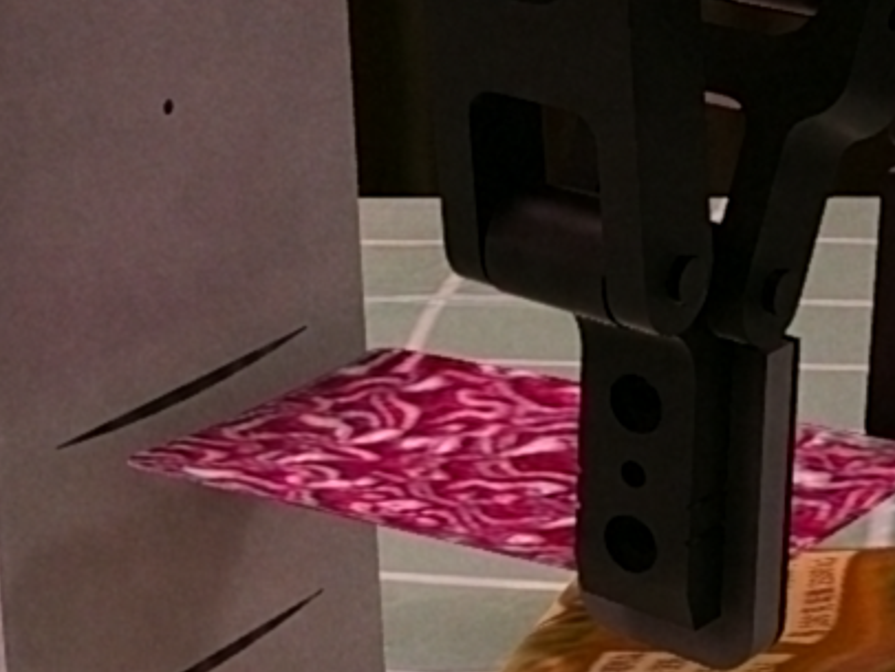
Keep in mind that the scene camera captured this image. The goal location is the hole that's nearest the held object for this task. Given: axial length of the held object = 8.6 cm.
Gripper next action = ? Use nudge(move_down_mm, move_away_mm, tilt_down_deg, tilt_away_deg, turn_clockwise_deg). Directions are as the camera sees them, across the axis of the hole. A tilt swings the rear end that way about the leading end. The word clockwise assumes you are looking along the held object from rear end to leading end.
nudge(-0.1, 0.2, 0, 3, 0)
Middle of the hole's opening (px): [188, 390]
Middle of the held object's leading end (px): [253, 404]
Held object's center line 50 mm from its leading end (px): [568, 470]
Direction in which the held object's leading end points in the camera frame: [-0.70, -0.06, 0.71]
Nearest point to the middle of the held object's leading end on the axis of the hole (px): [254, 404]
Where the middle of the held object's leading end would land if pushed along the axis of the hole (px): [187, 391]
